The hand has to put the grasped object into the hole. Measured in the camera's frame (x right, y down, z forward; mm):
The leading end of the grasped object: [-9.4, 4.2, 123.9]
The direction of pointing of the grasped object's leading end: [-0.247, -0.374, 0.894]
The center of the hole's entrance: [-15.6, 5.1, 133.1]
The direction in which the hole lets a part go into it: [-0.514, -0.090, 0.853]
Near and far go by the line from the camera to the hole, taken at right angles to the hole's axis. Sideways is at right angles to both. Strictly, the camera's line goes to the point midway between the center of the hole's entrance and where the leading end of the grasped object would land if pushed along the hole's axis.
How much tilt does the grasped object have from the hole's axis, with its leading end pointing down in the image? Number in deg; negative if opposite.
-20
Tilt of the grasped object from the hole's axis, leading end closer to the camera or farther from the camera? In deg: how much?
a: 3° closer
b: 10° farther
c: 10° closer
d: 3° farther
b
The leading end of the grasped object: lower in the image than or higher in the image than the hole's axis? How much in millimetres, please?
higher, 1.9 mm
